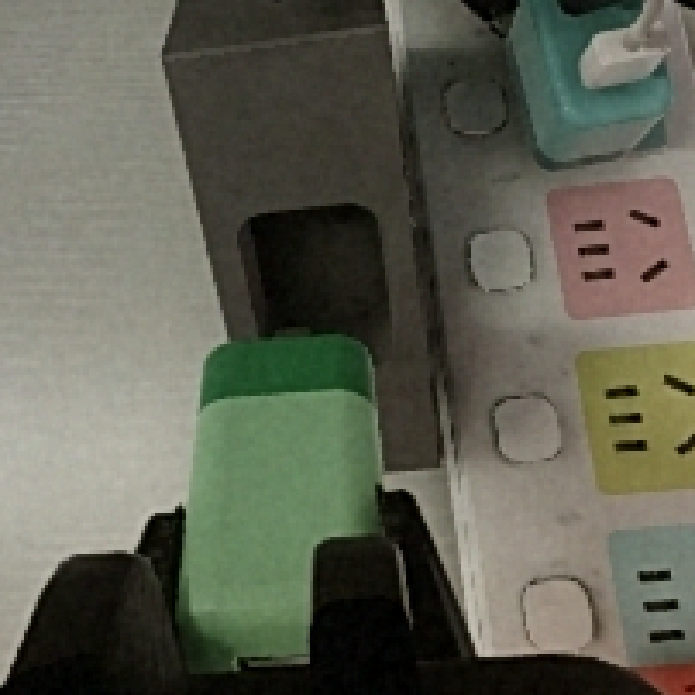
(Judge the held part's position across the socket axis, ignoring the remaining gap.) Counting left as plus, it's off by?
4.4 mm

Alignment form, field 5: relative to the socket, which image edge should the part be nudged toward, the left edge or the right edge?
Right edge

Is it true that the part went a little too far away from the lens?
No

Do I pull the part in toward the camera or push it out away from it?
Push it out away from the camera, 15.7 mm.

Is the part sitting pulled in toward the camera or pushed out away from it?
Pulled in toward the camera, 15.7 mm.

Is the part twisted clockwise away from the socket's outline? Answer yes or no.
Yes
